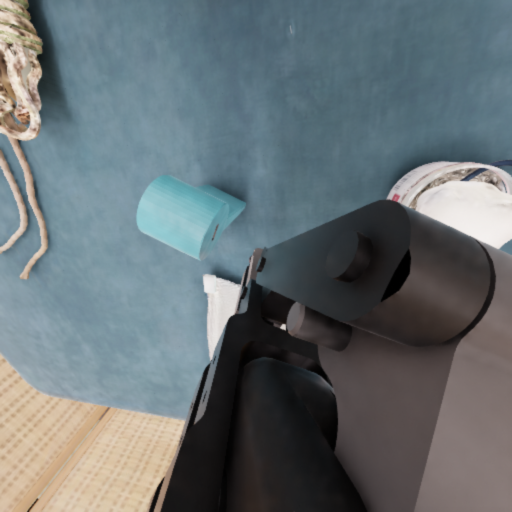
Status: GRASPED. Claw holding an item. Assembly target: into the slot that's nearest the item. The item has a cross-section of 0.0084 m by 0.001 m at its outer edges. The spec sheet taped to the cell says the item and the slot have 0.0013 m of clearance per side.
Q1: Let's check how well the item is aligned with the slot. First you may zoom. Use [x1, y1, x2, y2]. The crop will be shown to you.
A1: [180, 210, 280, 310]
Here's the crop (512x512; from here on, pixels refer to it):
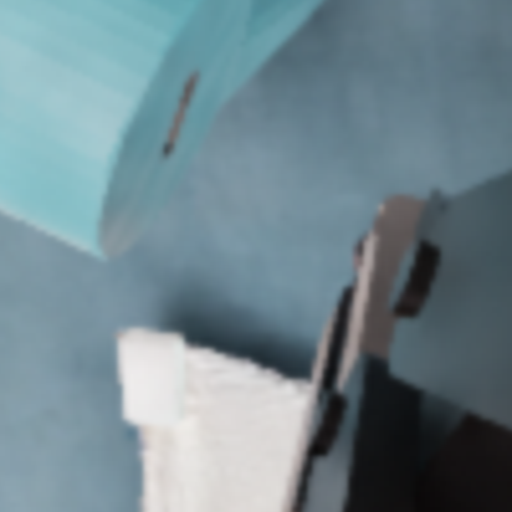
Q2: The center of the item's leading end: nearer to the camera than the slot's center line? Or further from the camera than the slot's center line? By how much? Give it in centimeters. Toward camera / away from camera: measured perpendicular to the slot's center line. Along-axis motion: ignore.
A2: Hard to tell from this view: probably between 1.0 cm nearer and 0.2 cm further. I'd look again from closer, or from another side.
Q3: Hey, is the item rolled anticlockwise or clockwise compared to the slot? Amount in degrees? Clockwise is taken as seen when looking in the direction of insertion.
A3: Unclear from this view: probably between 27.0° clockwise and 6.0° anticlockwise. A closer look or another angle would help.
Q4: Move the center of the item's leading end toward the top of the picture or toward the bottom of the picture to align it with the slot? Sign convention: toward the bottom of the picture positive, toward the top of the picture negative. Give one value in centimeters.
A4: -0.4
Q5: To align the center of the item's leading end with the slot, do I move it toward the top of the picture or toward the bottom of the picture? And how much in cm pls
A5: 0.4 cm up
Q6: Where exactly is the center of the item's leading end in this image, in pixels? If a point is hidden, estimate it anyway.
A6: (356, 245)
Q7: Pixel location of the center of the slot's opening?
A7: (179, 116)
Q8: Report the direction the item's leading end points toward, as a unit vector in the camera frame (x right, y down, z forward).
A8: [-0.90, -0.43, 0.02]
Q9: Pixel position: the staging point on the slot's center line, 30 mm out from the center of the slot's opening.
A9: (410, 228)
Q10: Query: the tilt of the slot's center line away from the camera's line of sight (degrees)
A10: 77.2
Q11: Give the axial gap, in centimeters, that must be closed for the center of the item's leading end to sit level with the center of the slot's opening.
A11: 2.5 cm
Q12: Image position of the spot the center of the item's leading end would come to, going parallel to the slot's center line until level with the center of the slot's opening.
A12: (162, 150)
